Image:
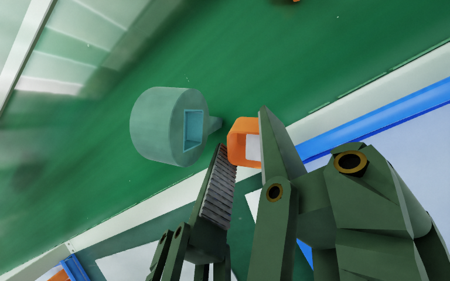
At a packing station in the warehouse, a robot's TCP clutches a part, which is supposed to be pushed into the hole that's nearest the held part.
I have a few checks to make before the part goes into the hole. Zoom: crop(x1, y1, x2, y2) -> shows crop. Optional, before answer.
crop(170, 70, 300, 200)
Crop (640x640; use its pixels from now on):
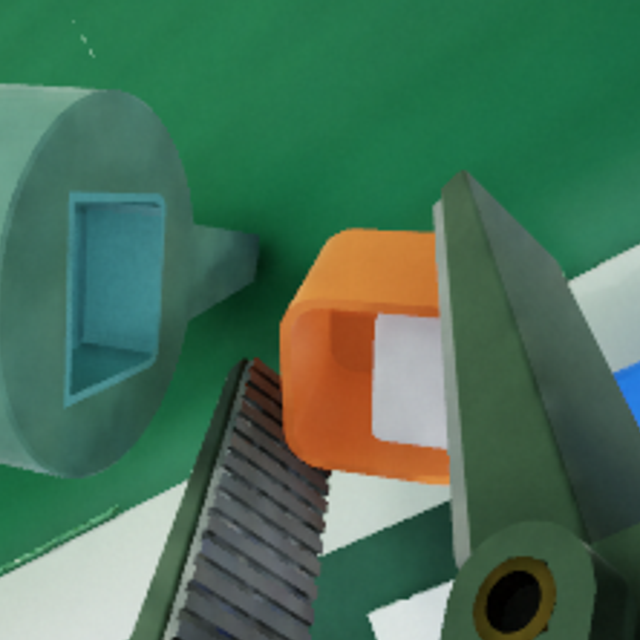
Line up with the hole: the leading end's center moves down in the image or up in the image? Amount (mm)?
up, 3.8 mm
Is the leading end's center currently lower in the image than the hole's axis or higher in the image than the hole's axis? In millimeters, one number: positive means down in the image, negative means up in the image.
3.8
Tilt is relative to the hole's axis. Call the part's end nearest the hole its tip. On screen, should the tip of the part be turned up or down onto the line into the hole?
up
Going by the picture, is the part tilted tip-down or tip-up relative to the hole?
tip-down
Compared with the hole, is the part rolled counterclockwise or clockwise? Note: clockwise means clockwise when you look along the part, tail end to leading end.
counterclockwise
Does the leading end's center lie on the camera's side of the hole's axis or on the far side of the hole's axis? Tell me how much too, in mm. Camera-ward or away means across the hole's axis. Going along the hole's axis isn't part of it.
far side, 3.3 mm
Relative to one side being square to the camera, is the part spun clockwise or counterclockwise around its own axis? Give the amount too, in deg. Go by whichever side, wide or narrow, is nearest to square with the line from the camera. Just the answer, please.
counterclockwise, 30.0°
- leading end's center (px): (304, 338)
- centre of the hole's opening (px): (120, 291)
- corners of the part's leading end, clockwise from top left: (322, 236), (324, 358), (285, 451), (277, 310)
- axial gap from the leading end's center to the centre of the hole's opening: 36.7 mm
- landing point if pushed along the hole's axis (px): (125, 311)
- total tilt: 3.0°
